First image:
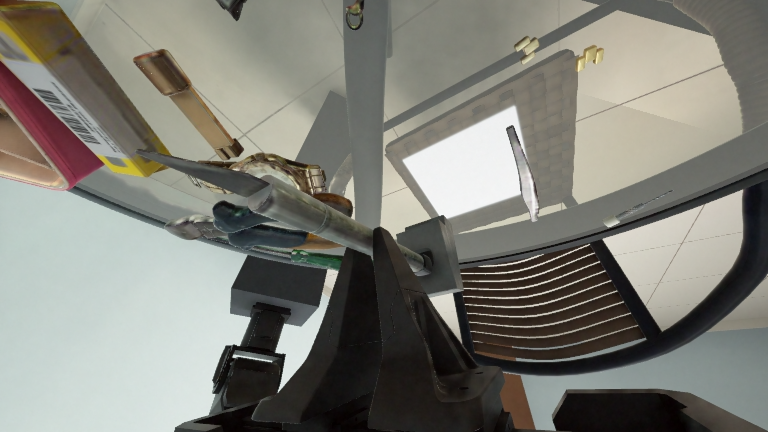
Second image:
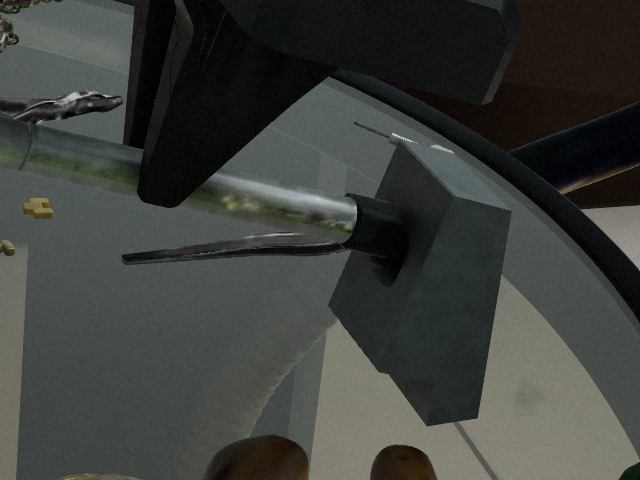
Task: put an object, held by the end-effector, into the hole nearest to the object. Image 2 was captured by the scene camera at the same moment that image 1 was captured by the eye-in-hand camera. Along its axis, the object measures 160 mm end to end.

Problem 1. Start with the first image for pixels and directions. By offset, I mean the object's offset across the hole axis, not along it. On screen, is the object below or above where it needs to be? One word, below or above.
below
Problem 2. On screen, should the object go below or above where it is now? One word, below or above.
above
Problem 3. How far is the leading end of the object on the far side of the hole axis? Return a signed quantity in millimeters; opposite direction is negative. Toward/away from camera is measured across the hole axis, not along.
-4
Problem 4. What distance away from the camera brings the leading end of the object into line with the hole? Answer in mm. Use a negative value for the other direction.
4
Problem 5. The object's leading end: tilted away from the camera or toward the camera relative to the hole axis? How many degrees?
toward, 1 deg
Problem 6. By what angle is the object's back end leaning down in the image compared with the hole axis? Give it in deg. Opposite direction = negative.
-1
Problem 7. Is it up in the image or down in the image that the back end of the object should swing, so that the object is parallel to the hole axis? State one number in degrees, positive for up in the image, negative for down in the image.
-1
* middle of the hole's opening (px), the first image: [422, 259]
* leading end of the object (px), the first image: [423, 266]
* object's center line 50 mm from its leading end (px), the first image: [390, 251]
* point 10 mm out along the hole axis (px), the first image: [417, 256]
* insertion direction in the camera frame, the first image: [0.52, 0.33, 0.79]
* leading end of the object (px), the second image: [390, 230]
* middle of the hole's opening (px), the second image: [389, 253]
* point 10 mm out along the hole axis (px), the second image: [359, 245]
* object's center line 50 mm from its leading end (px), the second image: [230, 194]
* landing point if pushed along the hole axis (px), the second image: [397, 232]
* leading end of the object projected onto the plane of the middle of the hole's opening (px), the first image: [424, 266]
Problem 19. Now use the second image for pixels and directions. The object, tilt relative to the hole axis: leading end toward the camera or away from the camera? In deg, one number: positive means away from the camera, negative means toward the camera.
0
